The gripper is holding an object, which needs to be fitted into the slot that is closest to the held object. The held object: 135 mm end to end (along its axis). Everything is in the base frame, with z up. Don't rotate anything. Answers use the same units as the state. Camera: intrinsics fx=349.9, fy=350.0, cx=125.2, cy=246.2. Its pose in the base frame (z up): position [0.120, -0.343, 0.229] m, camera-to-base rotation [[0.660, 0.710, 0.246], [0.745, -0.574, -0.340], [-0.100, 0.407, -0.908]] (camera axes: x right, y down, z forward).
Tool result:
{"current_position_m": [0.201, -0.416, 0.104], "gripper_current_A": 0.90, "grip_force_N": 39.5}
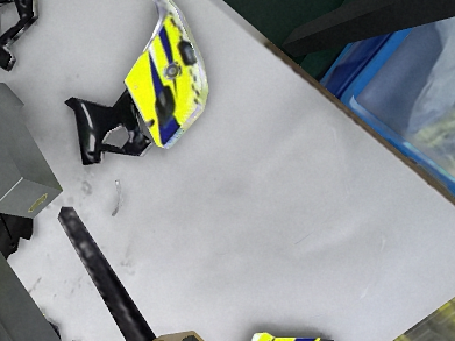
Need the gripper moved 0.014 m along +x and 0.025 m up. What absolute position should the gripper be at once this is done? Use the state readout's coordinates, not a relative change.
[0.215, -0.416, 0.129]
